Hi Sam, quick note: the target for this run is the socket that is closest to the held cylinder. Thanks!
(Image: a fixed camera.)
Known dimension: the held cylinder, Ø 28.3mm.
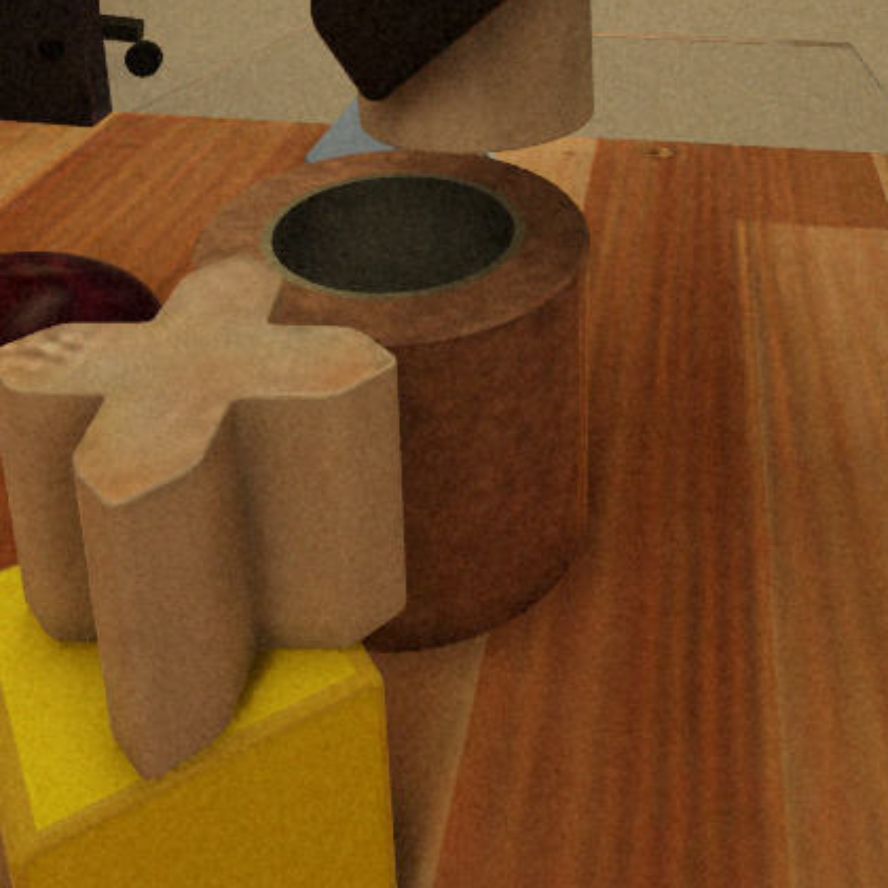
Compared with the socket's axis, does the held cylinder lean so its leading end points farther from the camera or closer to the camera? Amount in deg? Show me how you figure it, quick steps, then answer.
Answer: Leading end at (476, 115)
10 mm back along its center line: (472, 35)
If it were straight, that would be at (475, 37)
The difference has a component of 2.3 px farther from the camera
At about 2.71 px/mm, that's 2.3 / 2.71 = 0.8 mm
Its rear end leans asin(0.8 / 10) = 5° that way, so its leading end points closer to the camera
=> closer, 5 deg
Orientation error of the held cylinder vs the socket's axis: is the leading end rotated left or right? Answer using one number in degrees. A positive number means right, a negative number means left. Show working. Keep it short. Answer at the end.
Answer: Leading end at (476, 115)
10 mm back along its center line: (472, 35)
If it were straight, that would be at (475, 37)
The difference has a component of 2.4 px left
At about 8.42 px/mm, that's 2.4 / 8.42 = 0.3 mm
Its rear end leans asin(0.3 / 10) = 2° that way, so its leading end points right
=> 2
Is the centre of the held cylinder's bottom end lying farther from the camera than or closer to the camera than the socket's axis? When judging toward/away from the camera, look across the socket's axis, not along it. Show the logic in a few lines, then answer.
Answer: Leading end at (476, 115), socket at (393, 229)
Gap along the axis ≈ 14.1 mm
Pushed straight in, it lands at (479, 220)
Its miss has a component of 4.7 px farther from the camera
Scale that way ≈ 3.83 px/mm
Offset = 4.7 / 3.83 = 1.2 mm
=> farther
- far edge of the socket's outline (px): (395, 176)
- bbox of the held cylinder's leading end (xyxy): [360, 83, 594, 155]
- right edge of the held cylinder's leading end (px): (593, 108)
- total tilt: 5 deg
